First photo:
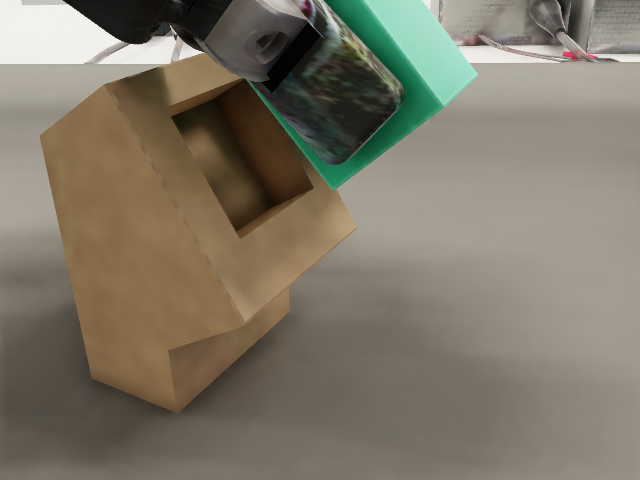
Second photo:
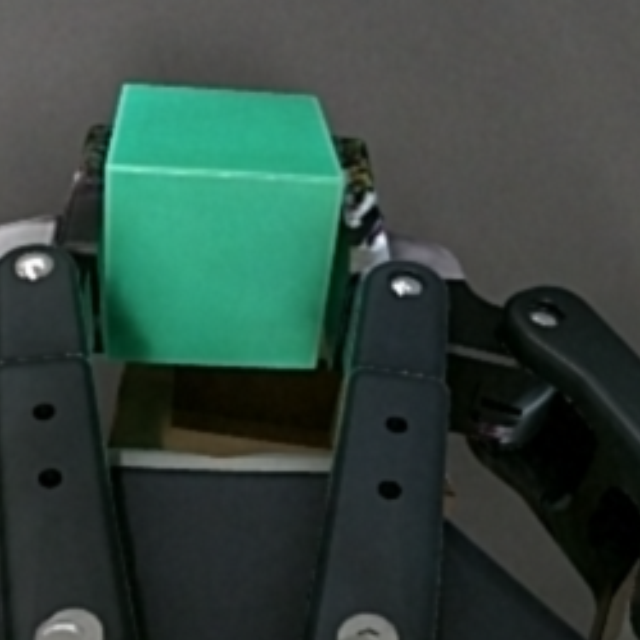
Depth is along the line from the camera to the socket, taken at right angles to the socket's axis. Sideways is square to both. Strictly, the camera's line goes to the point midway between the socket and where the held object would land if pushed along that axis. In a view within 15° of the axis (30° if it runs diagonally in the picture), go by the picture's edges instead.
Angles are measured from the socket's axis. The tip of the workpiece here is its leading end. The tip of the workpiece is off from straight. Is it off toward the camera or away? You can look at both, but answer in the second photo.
away

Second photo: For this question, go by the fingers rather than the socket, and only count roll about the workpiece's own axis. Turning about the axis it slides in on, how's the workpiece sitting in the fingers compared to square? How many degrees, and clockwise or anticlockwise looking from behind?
2 degrees anticlockwise

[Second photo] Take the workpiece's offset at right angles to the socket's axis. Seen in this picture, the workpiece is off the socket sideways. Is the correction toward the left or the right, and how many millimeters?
Toward the right, 14 mm

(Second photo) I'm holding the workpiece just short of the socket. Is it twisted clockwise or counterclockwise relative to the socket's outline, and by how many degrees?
Counterclockwise, 2 degrees.

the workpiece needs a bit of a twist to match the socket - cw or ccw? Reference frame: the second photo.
cw

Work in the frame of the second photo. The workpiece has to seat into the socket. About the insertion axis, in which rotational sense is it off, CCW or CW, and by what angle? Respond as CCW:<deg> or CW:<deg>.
CCW:2

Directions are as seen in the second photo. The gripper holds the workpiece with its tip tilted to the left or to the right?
The tip is tilted to the right.

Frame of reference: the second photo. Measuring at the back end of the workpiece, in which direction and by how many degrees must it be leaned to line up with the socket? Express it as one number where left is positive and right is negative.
-5°

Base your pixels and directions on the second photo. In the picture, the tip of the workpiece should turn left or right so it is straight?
left

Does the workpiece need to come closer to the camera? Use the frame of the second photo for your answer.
No.
